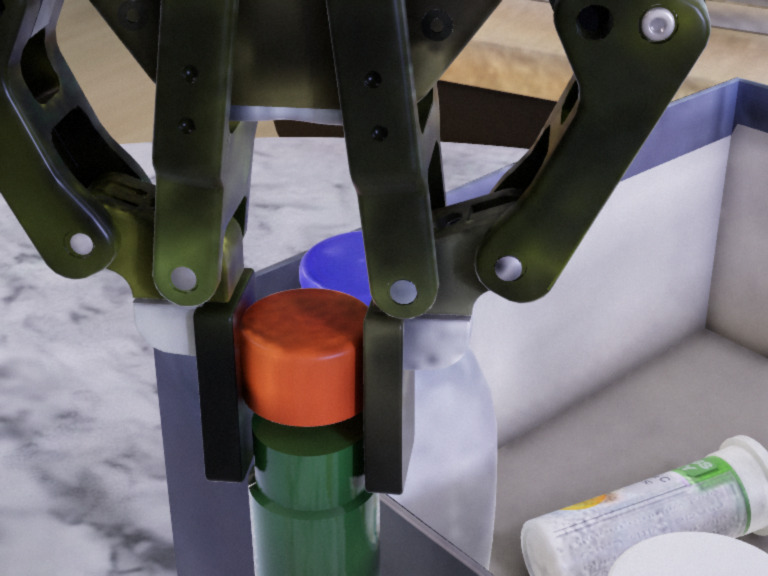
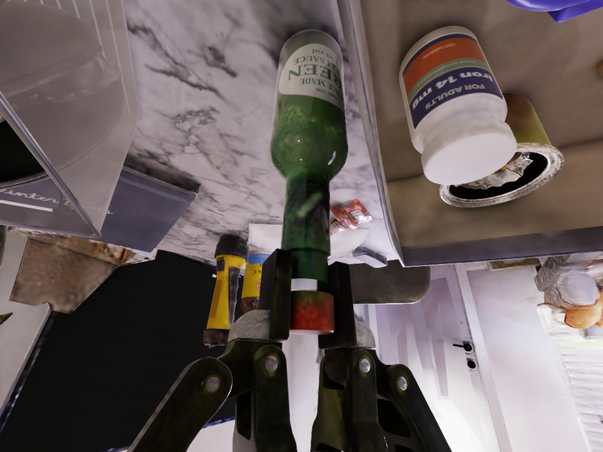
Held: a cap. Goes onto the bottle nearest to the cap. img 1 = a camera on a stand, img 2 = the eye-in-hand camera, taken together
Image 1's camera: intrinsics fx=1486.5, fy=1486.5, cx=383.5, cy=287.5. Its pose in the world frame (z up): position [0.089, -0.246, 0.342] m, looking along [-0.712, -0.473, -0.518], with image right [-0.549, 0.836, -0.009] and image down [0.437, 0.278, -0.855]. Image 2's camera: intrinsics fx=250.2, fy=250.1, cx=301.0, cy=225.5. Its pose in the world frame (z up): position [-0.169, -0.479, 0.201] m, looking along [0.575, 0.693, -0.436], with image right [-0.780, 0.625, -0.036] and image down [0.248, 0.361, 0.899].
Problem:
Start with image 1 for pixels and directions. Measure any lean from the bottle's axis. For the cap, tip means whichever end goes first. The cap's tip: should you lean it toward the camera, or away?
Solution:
away
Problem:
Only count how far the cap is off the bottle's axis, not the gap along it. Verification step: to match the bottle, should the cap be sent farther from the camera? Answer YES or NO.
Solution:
NO
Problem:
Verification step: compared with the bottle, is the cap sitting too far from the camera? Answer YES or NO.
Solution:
YES
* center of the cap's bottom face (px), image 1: [309, 388]
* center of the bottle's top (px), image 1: [310, 419]
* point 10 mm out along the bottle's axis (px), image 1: [309, 376]
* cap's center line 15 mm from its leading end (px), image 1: [307, 320]
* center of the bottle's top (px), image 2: [304, 284]
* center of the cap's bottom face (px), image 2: [305, 296]
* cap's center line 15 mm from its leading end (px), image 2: [304, 331]
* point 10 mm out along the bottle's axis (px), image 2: [303, 306]
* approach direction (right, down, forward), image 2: [0.04, -0.90, 0.44]
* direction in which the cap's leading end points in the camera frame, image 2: [0.02, -0.88, 0.47]
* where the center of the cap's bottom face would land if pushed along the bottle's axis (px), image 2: [305, 283]
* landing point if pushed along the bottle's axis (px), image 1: [310, 414]
